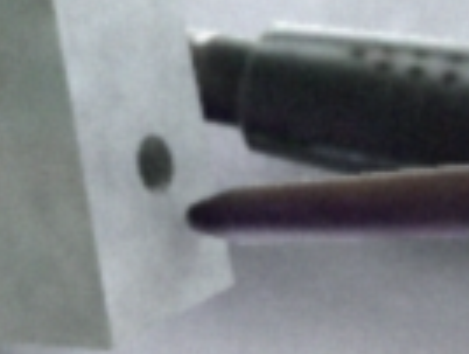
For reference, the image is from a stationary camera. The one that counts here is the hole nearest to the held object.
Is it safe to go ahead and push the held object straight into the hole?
No. Move the held object 6.2 mm toward the top of the picture and 4.1 mm nearer to the camera. Then guide it straight in.
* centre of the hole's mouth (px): (155, 164)
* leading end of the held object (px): (193, 217)
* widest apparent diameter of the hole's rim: 61 px
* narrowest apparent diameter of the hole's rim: 35 px
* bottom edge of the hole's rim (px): (159, 195)
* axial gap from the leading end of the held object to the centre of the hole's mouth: 1.3 mm
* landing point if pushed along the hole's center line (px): (184, 218)
